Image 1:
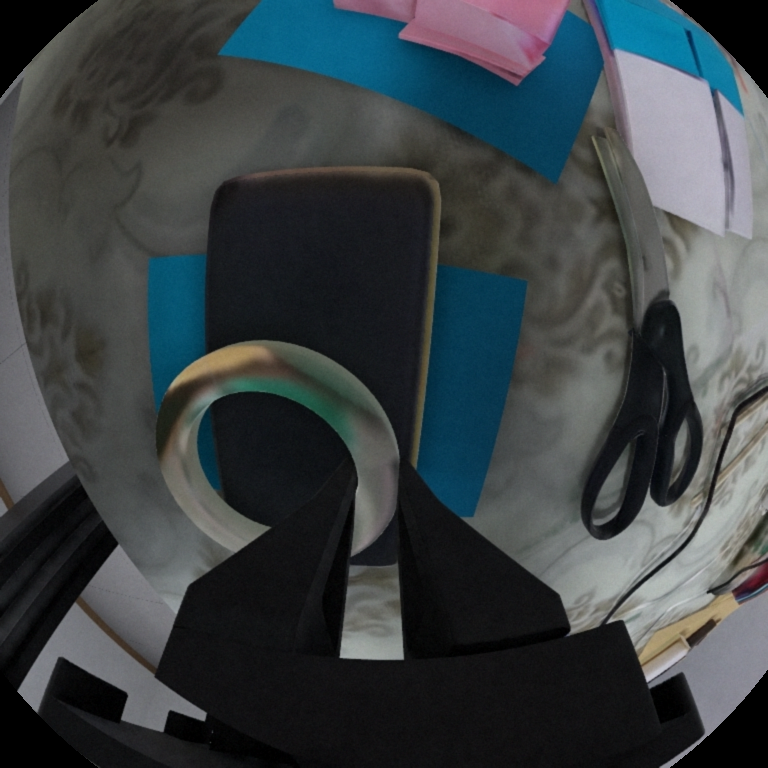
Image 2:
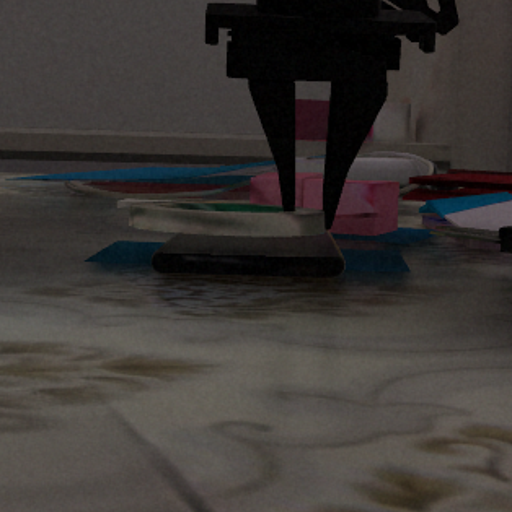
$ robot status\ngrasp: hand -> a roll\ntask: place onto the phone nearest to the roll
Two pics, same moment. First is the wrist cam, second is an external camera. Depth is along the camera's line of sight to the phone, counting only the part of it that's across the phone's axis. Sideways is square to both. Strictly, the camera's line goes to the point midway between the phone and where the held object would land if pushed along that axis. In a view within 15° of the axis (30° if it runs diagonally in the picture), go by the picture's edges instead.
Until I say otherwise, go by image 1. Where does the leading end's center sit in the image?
(273, 465)

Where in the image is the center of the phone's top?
(305, 407)

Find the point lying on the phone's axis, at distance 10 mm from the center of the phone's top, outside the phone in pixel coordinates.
(298, 419)

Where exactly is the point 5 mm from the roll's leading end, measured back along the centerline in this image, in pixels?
(269, 472)

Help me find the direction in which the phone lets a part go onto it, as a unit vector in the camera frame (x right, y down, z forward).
[0.00, -0.31, 0.95]

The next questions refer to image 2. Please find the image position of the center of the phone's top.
(252, 237)

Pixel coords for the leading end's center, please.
(227, 228)

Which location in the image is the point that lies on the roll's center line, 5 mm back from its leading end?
(227, 217)

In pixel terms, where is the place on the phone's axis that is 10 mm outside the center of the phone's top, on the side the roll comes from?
(252, 217)

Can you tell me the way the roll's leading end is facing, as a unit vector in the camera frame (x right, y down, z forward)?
[-0.04, 1.00, 0.08]

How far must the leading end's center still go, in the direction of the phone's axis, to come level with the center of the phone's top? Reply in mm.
6.2 mm

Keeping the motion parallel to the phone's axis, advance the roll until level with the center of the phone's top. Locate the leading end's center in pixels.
(227, 241)

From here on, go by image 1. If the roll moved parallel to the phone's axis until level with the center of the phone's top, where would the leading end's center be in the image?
(277, 457)

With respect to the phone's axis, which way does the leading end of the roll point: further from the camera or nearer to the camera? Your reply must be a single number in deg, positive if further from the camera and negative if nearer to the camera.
1

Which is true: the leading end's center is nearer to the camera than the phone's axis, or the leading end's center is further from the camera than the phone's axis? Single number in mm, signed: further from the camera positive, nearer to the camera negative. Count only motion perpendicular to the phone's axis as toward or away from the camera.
24.6

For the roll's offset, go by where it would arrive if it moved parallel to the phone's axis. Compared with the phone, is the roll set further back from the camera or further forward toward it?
Further back
